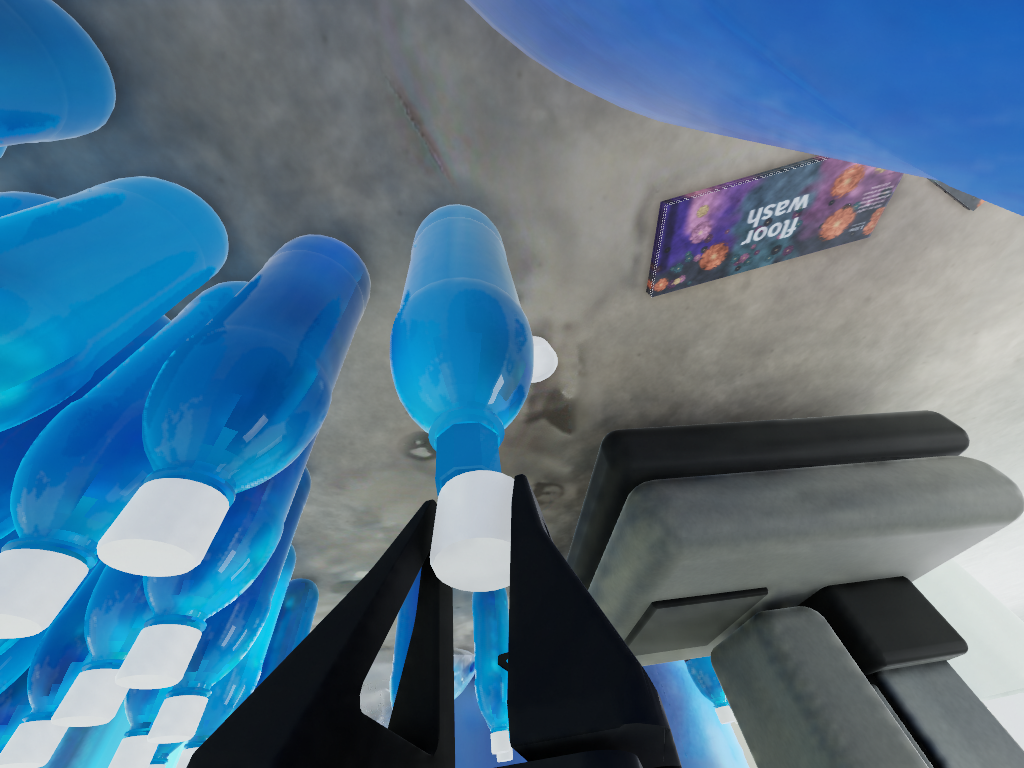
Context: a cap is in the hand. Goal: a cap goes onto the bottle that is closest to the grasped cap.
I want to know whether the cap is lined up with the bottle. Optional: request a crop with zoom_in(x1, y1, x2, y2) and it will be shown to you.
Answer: zoom_in(400, 410, 590, 600)
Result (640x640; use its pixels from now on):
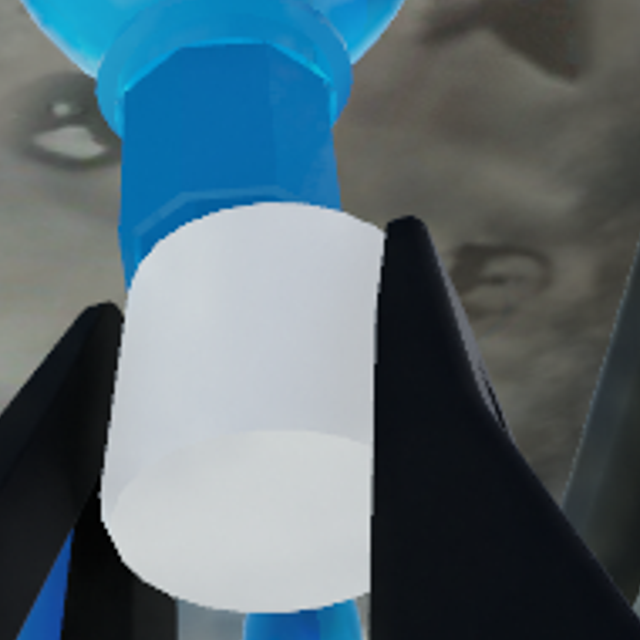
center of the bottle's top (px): (233, 257)
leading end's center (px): (277, 307)
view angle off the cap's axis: 51 degrees
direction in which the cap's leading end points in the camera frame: [-0.05, -0.54, 0.84]
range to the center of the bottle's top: 14.0 cm
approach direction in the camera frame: [-0.13, -0.64, 0.76]

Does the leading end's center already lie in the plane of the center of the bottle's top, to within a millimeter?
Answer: no
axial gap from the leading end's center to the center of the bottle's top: 6.9 mm
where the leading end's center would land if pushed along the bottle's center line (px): (273, 251)
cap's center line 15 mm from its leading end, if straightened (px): (287, 445)

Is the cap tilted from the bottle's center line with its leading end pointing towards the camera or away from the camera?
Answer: away

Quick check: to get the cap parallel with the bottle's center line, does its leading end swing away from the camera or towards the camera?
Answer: towards

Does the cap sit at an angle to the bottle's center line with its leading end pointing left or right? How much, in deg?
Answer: 4 degrees right
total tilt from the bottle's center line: 8 degrees
